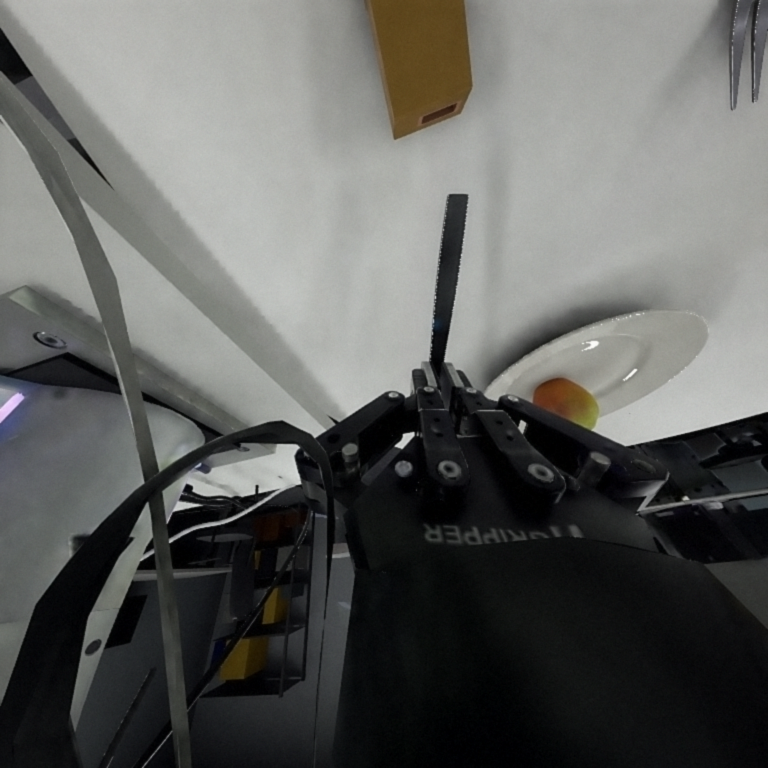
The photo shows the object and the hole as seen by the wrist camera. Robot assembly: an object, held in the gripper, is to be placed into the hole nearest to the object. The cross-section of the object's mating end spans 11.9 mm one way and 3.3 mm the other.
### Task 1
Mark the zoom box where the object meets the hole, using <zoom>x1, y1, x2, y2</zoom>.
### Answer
<zoom>310, 40, 560, 290</zoom>
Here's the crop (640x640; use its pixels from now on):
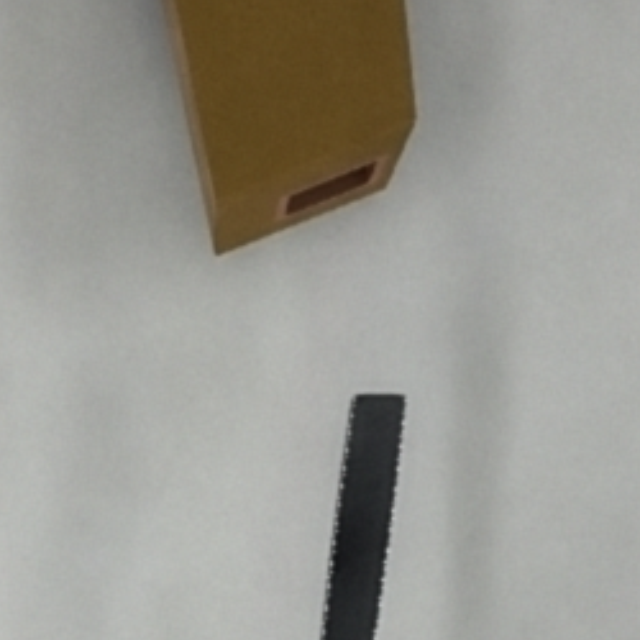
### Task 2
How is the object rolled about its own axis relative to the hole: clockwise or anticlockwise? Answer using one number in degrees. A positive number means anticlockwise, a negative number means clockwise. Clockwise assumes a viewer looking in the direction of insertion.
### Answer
0
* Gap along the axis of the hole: 31.2 mm
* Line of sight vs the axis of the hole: 70°
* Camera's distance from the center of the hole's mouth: 16.2 cm
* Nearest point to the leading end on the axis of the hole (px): (360, 402)
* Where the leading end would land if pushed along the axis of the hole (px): (349, 178)
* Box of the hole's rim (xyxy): [284, 160, 378, 217]
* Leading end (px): (378, 395)
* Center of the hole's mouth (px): (329, 189)
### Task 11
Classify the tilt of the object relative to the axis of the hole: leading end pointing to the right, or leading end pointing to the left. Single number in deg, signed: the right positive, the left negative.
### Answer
18
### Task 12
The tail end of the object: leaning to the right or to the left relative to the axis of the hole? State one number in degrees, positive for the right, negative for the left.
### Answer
-18
